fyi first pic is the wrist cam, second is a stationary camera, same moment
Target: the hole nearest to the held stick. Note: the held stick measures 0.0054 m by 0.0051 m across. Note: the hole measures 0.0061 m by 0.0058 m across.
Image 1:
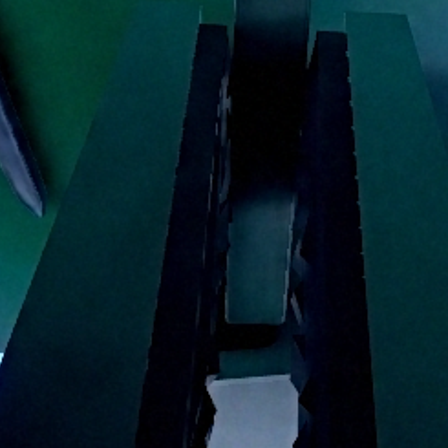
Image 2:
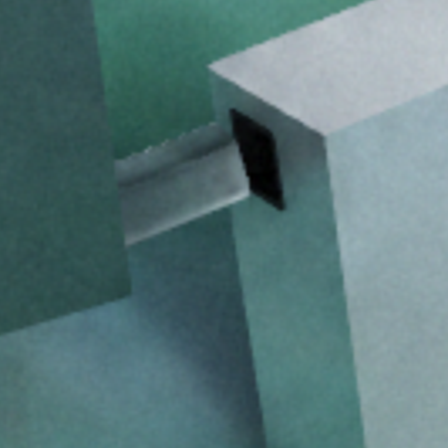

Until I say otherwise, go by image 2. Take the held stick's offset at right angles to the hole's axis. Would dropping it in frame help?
Yes
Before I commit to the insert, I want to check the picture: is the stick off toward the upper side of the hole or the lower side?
It's off toward the upper side in the picture.
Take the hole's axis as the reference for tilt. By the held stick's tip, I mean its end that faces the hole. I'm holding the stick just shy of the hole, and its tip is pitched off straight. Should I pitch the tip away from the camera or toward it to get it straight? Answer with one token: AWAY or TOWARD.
AWAY
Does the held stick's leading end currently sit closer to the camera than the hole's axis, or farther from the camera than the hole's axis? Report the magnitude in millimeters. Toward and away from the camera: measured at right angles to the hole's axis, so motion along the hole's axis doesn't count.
Farther, 1.7 mm
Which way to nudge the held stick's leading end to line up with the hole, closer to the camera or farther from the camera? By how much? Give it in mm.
Closer, 1.7 mm
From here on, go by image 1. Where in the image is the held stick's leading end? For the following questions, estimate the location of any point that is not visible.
(255, 301)
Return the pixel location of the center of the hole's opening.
(235, 311)
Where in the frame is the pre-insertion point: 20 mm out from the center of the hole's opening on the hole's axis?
(193, 150)
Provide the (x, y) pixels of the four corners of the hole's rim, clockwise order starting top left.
(206, 284), (268, 279), (268, 339), (201, 345)
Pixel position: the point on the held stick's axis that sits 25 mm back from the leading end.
(268, 61)
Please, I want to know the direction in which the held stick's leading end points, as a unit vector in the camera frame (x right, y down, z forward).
[-0.06, 0.86, 0.50]
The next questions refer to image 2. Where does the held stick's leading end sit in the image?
(234, 157)
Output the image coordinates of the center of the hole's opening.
(257, 159)
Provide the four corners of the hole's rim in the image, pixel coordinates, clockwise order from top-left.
(234, 115), (270, 138), (280, 203), (244, 180)
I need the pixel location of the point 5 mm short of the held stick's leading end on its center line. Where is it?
(180, 180)
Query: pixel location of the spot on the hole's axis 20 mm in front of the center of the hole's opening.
(46, 247)
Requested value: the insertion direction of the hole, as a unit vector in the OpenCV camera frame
[0.86, -0.37, 0.36]
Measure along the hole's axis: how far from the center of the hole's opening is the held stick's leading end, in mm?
1.1 mm
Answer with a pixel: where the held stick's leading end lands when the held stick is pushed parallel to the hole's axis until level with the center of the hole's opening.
(245, 153)
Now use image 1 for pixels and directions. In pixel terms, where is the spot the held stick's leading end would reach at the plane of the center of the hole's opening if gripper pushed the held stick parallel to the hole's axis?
(256, 308)
